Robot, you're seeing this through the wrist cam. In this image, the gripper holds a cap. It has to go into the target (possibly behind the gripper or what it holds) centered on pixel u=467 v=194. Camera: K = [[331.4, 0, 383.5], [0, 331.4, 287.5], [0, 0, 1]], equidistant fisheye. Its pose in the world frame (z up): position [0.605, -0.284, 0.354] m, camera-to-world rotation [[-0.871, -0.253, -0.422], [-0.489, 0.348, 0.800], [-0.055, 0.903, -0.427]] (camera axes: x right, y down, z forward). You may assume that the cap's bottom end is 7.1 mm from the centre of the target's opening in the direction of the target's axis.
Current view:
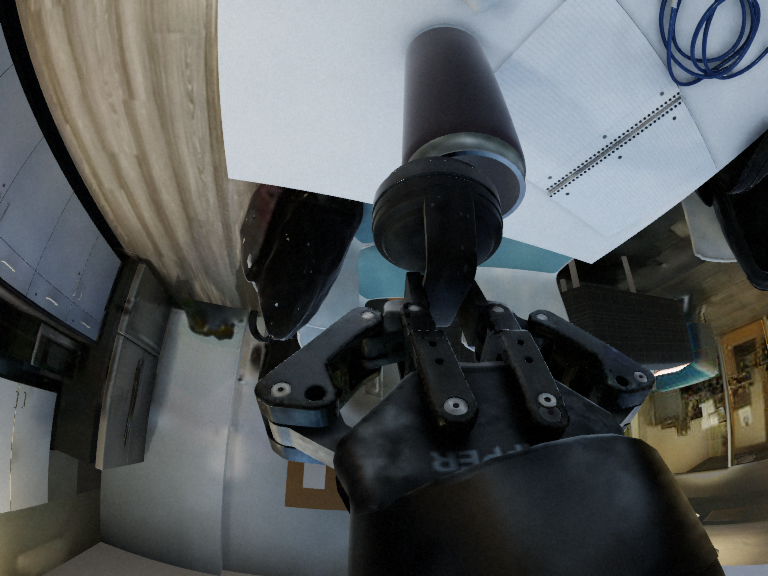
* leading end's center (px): [436, 199]
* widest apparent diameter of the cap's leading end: 110 px
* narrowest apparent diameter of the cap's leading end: 77 px
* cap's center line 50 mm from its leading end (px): [439, 266]
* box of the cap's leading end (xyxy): [380, 156, 491, 234]
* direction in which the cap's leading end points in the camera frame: [0.06, -0.87, 0.48]
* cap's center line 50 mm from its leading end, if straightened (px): [438, 269]
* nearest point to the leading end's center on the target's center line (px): [468, 203]
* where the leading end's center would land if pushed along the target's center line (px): [435, 191]

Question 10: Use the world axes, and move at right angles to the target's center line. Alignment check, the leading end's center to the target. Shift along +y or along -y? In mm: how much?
-y, 9.3 mm

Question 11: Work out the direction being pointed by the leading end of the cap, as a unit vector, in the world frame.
[-0.04, 0.05, -1.00]

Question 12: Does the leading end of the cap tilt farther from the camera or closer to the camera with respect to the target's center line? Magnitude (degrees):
farther, 4°

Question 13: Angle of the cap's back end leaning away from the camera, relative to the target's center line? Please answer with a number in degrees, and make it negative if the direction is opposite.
-4

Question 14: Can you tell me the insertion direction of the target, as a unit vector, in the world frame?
[0.00, 0.00, -1.00]

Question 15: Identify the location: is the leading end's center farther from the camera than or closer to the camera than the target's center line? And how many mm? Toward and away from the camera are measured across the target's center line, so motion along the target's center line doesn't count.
closer, 5.5 mm

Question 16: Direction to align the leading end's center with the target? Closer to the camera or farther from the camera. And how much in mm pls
farther, 5.5 mm

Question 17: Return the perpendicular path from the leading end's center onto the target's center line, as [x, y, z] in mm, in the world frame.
[-18.5, -9.3, 0.0]

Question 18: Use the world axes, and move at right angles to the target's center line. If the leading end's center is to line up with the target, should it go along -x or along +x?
-x
